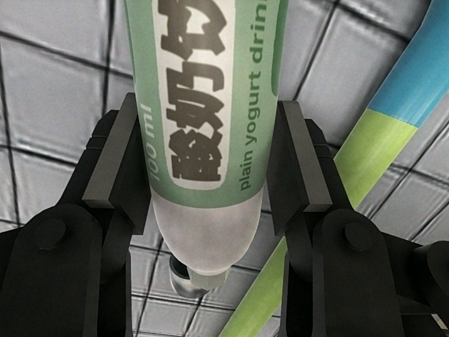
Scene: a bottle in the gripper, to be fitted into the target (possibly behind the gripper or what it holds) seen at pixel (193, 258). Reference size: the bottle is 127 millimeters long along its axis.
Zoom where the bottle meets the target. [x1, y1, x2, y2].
[70, 77, 330, 337]
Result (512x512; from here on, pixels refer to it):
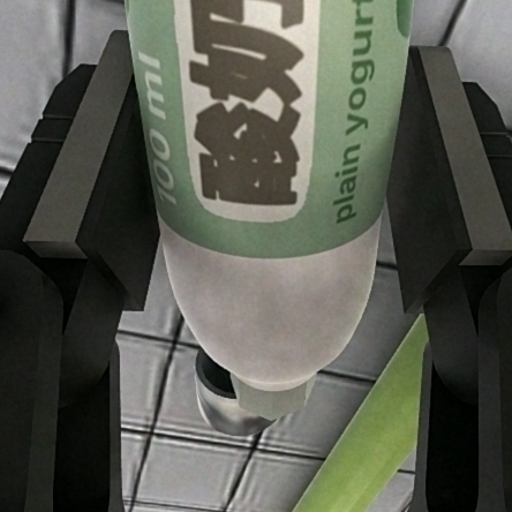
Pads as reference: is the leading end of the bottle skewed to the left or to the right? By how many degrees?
1° right
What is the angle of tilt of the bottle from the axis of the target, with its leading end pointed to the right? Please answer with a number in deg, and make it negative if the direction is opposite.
0
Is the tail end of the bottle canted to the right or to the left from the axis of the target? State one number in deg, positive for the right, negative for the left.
0
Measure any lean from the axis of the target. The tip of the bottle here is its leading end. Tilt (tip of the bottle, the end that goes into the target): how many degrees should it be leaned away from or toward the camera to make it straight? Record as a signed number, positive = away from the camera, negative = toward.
-4°
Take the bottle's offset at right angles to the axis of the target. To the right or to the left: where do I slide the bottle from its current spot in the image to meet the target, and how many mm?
To the left, 7 mm
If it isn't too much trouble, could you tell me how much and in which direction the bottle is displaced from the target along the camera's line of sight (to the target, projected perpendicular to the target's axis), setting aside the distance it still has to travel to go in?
12 mm toward the camera
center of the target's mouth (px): (243, 357)
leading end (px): (273, 378)
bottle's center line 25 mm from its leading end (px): (274, 303)
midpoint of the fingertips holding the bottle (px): (282, 105)
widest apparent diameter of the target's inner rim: 83 px
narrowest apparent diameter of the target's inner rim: 66 px
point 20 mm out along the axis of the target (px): (240, 300)
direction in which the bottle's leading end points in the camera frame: [-0.05, 0.86, 0.51]
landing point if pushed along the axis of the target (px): (273, 394)
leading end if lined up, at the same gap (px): (242, 341)
